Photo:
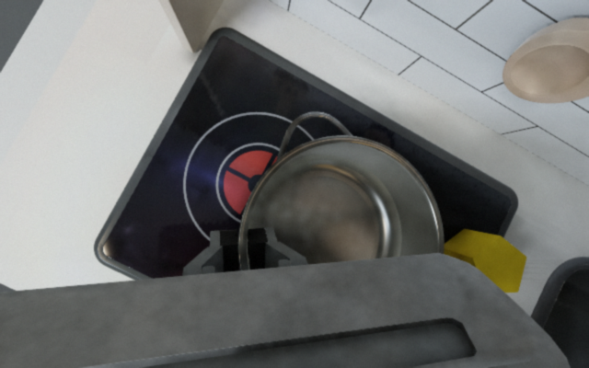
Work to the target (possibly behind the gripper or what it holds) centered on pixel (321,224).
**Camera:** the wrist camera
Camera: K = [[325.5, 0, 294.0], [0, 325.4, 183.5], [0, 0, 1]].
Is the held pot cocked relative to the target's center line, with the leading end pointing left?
yes
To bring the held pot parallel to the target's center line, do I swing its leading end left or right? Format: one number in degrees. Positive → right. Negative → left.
6.5
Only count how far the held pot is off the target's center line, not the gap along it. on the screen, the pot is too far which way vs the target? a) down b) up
a
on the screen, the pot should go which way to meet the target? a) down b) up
b
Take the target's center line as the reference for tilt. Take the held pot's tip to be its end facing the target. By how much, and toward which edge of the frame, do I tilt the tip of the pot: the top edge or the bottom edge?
3.3° toward the top edge
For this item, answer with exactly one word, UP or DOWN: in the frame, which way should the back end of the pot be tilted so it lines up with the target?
DOWN
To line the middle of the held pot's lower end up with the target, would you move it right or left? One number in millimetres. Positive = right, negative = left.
4
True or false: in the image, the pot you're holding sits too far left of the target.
True
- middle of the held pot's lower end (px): [320, 235]
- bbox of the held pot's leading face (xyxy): [252, 168, 382, 305]
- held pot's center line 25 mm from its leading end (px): [332, 238]
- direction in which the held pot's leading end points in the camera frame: [-0.23, 0.07, 0.97]
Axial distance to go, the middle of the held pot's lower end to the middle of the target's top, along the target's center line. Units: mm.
Unclear from nearly end-on: roughly 9 to 35 mm. A look from the side would settle it.
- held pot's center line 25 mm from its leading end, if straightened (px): [327, 241]
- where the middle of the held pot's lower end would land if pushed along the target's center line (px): [317, 233]
